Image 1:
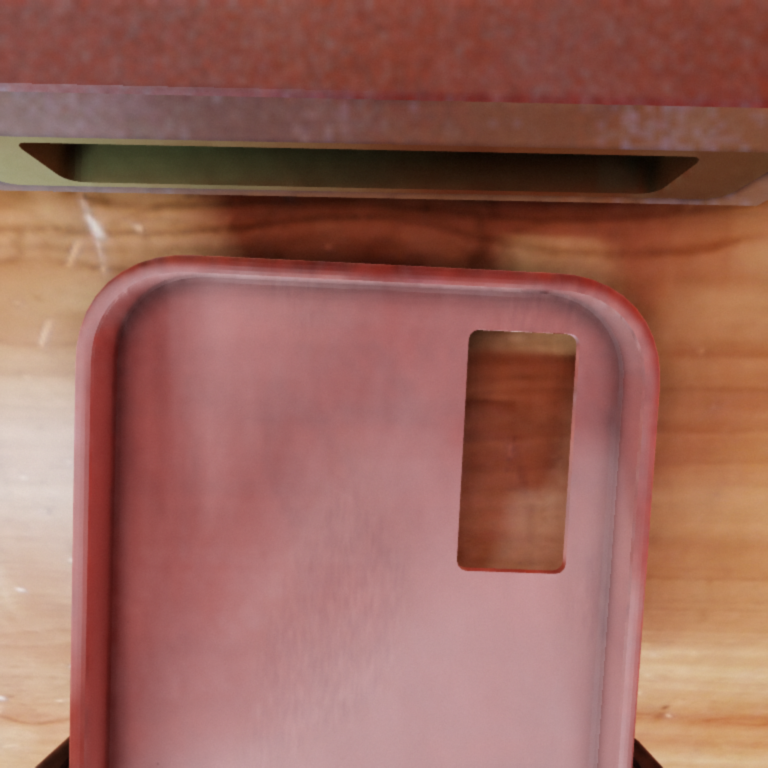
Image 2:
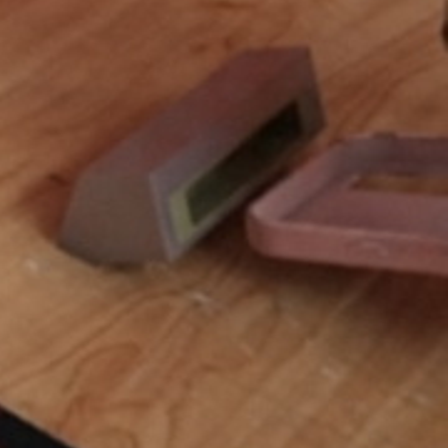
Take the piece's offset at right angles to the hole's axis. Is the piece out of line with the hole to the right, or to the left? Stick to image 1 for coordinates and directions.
right
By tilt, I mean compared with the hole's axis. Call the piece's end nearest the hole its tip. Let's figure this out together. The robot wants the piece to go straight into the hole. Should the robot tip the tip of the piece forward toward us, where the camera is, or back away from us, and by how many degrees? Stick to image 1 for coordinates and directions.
Back away from us, 5.3 degrees.
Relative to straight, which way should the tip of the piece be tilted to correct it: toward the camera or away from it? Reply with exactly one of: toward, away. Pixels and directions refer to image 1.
away
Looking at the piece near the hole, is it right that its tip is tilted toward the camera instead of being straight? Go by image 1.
Yes
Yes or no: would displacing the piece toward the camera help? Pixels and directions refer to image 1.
Yes
